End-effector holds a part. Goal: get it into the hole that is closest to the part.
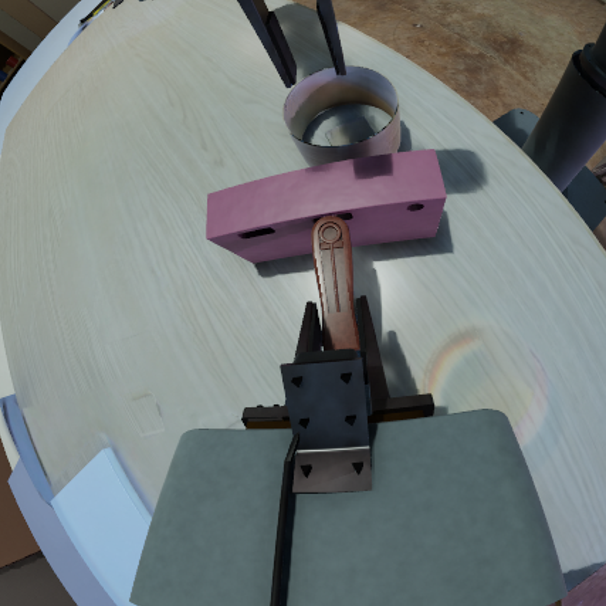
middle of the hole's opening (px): x=332, y=218
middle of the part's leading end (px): x=328, y=217
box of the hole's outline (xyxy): [311, 212, 353, 224]
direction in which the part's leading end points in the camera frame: [-0.09, -0.99, 0.10]
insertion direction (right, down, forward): [-0.09, -0.99, 0.10]
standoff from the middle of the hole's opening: 0.2 mm
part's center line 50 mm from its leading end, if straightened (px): x=335, y=282
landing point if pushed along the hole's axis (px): x=328, y=217
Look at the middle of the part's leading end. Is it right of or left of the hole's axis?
left
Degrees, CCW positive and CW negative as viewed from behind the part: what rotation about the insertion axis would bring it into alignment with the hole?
7°
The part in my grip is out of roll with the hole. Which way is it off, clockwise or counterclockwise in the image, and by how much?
Clockwise, by 7°.
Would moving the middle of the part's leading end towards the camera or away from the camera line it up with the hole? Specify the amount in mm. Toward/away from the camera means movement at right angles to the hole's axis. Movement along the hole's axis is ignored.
Hard to tell from this view: probably between 3.0 mm towards and 9.0 mm away. A closer look or another angle would help.
